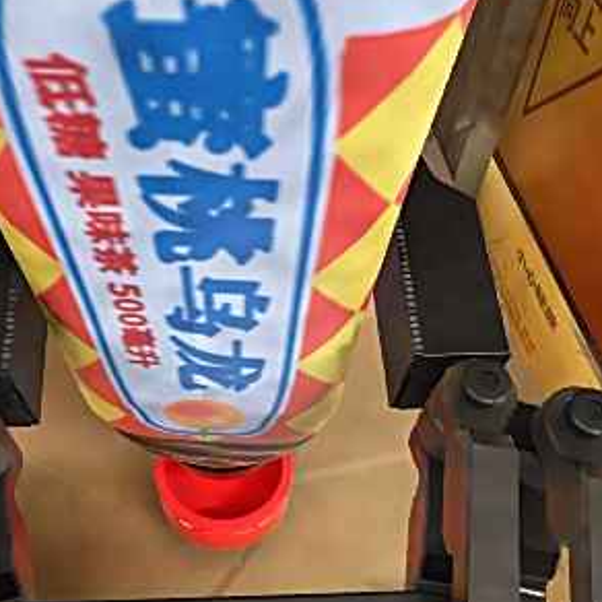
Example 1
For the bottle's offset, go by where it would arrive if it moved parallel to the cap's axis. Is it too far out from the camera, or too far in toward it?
Too far out from the camera, 8.6 mm.
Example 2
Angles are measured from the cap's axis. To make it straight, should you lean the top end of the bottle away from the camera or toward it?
away
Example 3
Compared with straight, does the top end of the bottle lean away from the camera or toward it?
toward
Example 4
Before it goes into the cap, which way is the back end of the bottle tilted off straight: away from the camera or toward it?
The back end is tilted 10° toward the camera.
